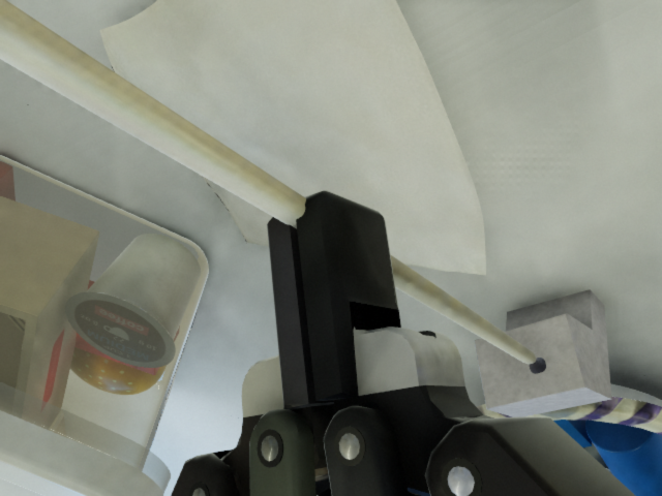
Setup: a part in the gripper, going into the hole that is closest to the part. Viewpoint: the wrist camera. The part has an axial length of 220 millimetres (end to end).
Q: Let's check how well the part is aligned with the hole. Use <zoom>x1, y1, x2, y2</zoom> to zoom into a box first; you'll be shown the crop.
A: <zoom>470, 310, 580, 420</zoom>
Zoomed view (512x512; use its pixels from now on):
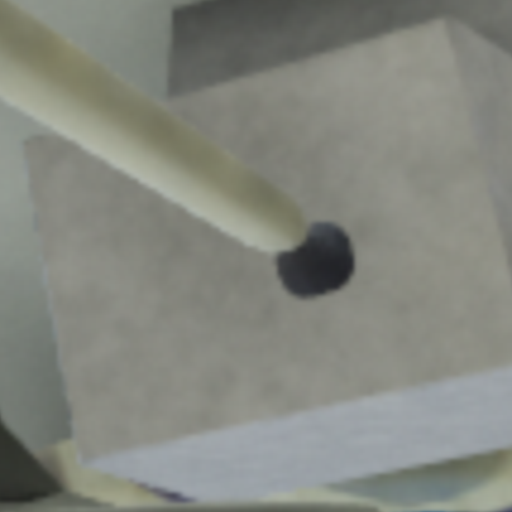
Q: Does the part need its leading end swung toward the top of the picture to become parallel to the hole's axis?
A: yes
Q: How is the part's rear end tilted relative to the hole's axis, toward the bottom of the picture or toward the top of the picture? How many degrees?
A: up, 3 degrees
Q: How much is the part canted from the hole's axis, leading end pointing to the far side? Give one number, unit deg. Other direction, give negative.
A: +1
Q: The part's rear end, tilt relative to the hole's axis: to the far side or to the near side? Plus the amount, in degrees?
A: near side, 1 degree
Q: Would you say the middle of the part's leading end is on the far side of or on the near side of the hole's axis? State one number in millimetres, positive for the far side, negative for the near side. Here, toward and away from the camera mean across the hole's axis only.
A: -2.8
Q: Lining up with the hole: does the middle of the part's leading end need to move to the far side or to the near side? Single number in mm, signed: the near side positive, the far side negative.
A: -2.8
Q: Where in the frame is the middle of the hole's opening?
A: [314, 259]
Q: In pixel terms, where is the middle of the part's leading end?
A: [285, 230]
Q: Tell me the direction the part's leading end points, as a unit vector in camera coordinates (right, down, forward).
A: [0.62, 0.37, 0.70]
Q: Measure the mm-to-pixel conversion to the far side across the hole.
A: 13.3
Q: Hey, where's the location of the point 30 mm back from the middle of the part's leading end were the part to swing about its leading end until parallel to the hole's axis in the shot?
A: [83, 136]
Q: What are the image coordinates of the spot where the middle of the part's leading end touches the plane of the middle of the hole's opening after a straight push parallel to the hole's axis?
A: [354, 262]
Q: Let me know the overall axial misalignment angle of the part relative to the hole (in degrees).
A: 3 degrees
